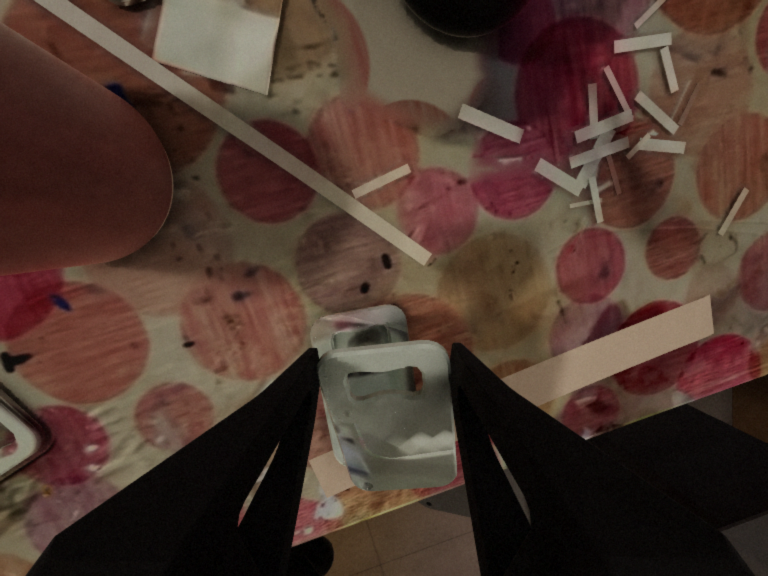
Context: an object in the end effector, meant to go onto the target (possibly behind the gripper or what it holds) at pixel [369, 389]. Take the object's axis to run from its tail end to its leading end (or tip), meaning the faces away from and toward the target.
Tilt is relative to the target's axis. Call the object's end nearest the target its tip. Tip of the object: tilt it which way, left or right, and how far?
13° to the left

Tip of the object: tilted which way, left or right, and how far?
13° to the right

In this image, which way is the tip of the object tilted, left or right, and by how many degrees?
Right, 13 degrees

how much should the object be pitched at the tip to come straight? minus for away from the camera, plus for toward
-16°

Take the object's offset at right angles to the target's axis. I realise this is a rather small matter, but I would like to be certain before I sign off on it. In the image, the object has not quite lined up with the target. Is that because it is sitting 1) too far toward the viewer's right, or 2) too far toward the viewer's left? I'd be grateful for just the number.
1
